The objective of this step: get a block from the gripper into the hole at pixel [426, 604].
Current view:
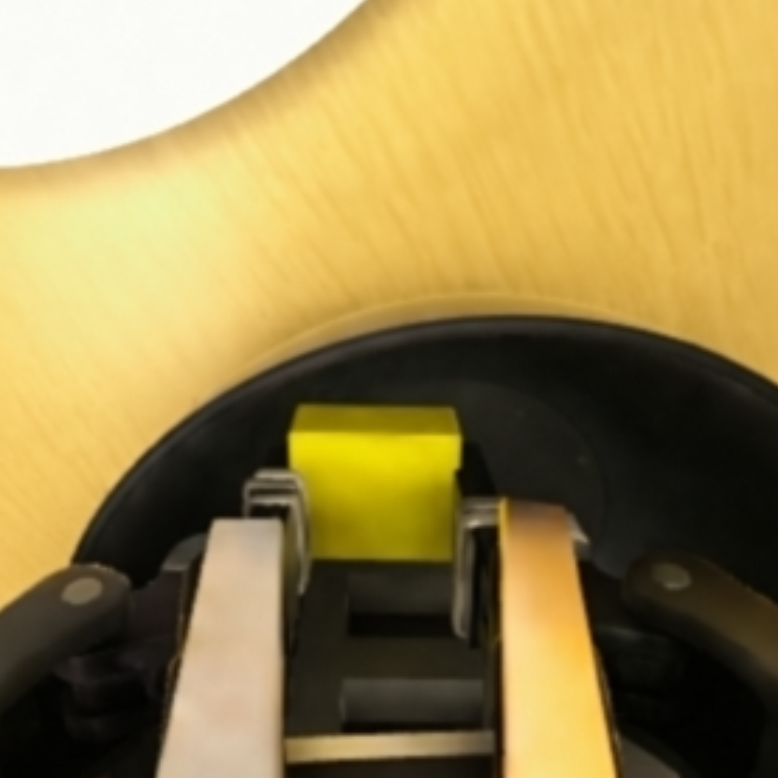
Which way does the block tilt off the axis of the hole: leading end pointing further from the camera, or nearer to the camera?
Nearer
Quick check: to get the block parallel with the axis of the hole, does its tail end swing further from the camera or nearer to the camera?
Nearer
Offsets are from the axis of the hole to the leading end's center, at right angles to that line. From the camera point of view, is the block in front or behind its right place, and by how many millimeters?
In front, 7.3 mm
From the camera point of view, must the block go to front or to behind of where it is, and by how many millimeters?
To behind, 7.3 mm
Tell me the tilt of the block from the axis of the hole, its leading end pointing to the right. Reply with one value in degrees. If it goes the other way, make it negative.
0
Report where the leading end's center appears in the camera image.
(375, 540)
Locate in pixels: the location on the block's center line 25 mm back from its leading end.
(377, 431)
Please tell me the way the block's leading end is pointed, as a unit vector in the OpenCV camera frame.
[-0.02, 0.94, 0.35]
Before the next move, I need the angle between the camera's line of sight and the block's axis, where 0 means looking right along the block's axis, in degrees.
57 degrees
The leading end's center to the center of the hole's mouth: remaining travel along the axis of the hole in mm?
24.4 mm
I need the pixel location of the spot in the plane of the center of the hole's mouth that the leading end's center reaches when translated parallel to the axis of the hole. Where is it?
(373, 625)
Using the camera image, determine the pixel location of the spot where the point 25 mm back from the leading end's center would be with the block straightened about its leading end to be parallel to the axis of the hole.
(377, 438)
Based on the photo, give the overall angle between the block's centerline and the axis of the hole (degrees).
6 degrees
